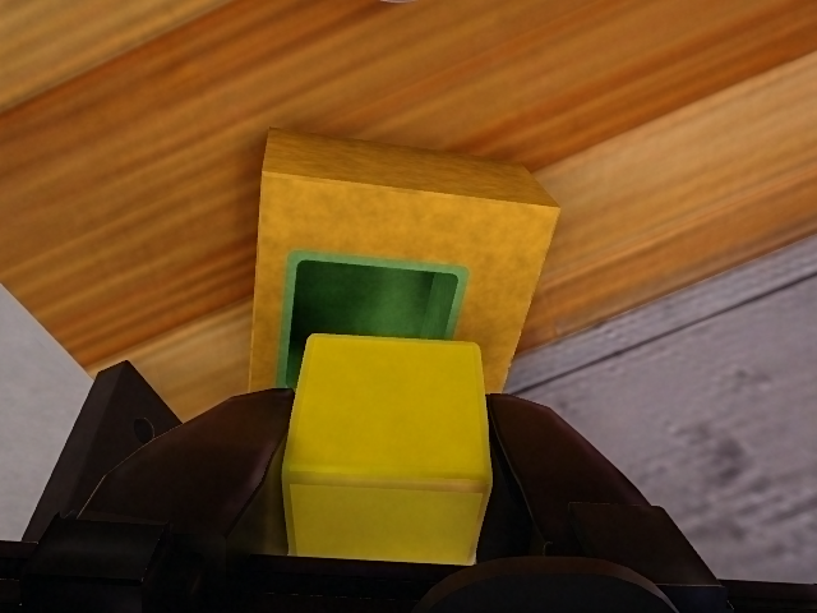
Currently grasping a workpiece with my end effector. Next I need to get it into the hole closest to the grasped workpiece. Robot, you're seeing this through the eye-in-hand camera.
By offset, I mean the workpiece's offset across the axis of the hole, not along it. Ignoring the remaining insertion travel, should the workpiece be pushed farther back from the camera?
No.
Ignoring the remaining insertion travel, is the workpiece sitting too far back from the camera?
Yes.
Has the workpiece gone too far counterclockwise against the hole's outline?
Yes
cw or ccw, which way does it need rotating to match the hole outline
cw
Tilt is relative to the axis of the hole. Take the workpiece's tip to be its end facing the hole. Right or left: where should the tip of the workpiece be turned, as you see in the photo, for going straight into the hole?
left
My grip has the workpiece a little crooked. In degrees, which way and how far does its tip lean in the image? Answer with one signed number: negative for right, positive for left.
-10°
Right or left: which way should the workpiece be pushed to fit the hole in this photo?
It should be pushed to the left.
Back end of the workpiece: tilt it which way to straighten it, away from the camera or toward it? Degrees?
Toward the camera, 7°
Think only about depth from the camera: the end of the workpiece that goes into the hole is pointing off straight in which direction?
Toward the camera
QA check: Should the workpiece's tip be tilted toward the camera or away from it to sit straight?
The tip should be tilted 7° away from the camera.
